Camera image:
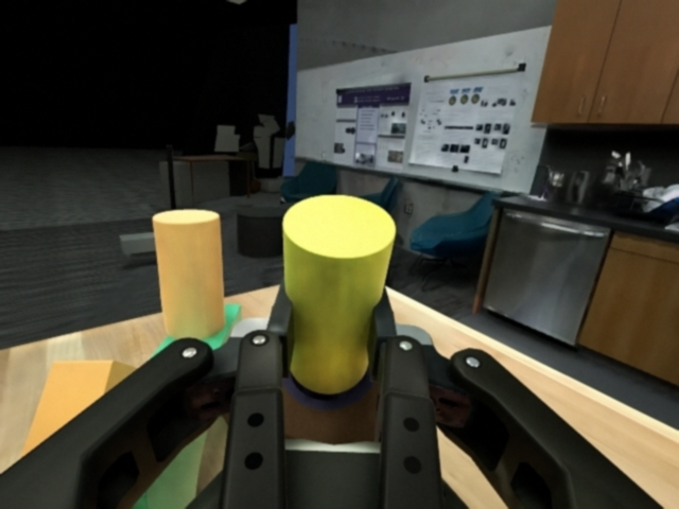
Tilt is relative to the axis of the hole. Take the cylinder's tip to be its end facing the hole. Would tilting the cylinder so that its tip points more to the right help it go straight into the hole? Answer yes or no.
yes
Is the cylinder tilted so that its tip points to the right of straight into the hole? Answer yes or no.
no
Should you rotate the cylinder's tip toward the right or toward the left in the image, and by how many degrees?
Toward the right, 8°
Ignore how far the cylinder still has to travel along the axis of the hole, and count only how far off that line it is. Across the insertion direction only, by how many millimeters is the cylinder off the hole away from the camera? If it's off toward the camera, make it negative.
-2.6 mm
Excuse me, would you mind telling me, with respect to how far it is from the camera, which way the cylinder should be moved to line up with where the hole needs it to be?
Farther from the camera
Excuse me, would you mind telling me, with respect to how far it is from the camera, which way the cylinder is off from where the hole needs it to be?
Too near the camera
